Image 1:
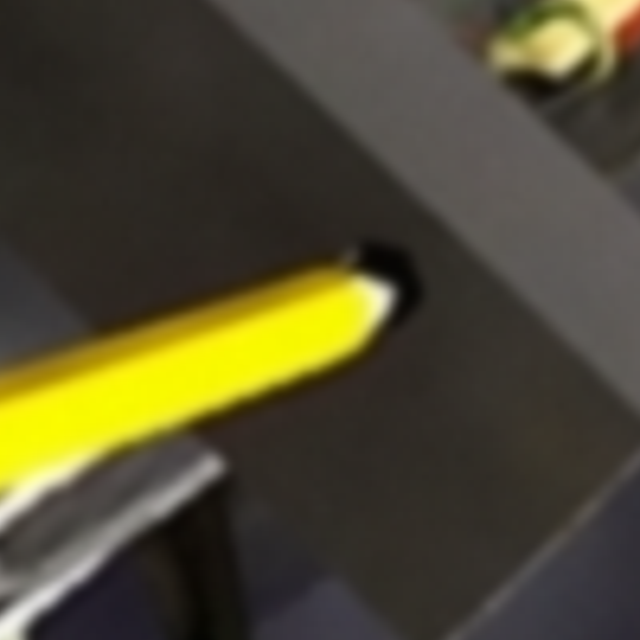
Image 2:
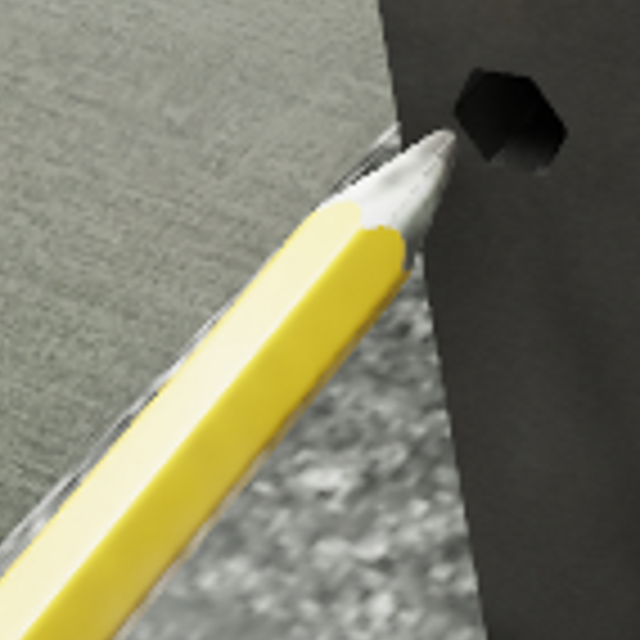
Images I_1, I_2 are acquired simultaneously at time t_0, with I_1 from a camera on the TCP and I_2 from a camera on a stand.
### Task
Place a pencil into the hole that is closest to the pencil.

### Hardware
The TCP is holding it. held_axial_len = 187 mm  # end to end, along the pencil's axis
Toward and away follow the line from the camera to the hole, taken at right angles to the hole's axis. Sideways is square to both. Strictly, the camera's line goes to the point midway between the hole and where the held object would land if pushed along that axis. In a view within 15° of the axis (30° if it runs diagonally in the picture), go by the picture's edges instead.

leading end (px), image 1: (385, 292)
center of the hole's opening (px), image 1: (381, 283)
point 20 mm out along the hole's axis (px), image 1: (293, 359)
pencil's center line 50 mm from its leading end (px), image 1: (105, 394)
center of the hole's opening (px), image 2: (509, 122)
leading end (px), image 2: (451, 137)
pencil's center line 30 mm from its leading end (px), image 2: (176, 471)
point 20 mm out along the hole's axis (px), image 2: (357, 301)
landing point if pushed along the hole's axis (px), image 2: (481, 103)
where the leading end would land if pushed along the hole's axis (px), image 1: (402, 277)
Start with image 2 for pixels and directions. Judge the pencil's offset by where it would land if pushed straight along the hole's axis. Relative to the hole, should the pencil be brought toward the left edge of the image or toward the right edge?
It should be brought toward the right edge.
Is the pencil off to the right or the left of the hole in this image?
The left
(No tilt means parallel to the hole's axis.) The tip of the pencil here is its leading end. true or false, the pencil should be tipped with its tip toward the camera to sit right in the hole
false
